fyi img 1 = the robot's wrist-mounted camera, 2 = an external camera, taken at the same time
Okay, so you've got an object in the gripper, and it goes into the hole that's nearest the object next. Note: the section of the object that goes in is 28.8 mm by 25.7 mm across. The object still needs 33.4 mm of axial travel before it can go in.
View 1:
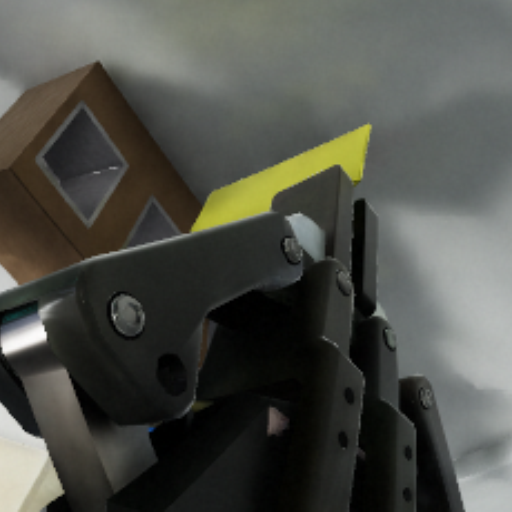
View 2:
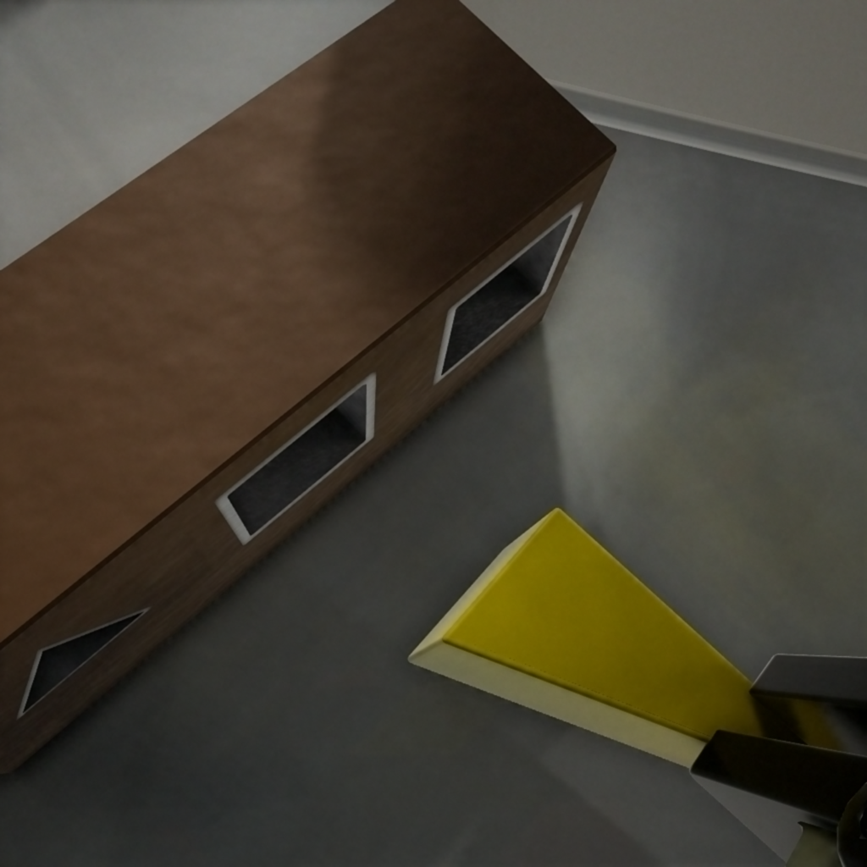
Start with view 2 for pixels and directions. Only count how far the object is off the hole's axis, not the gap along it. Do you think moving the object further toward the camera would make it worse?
Yes
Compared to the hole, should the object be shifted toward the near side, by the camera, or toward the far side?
Toward the far side, 6.7 mm.
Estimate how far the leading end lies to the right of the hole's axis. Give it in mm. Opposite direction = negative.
7.0
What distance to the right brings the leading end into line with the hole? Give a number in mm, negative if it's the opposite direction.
-7.0
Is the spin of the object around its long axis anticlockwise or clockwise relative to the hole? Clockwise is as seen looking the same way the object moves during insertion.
Clockwise
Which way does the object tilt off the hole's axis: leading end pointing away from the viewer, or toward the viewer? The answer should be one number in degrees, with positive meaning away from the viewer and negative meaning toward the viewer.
-5
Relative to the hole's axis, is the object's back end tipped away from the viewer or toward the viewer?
Away
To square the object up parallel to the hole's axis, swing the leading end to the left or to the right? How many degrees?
Right, 4°
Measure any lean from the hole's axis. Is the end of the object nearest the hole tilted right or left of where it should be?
left
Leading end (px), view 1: (218, 246)
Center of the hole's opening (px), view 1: (157, 254)
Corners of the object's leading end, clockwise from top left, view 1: (211, 191), (251, 245), (227, 302), (181, 245)
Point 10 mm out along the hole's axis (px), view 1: (179, 250)
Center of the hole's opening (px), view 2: (304, 464)
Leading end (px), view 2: (477, 586)
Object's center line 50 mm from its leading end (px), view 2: (731, 825)
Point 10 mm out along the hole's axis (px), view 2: (345, 509)
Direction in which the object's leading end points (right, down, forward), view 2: [-0.73, -0.68, 0.09]
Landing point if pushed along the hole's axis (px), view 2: (330, 427)
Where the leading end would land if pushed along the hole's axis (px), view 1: (140, 258)
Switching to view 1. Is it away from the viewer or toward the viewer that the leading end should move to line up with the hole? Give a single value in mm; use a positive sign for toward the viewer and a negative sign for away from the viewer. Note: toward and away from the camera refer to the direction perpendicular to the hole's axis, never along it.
-9.6
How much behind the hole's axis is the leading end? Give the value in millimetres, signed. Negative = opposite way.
-9.6
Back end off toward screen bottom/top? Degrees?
Toward screen top, 6°
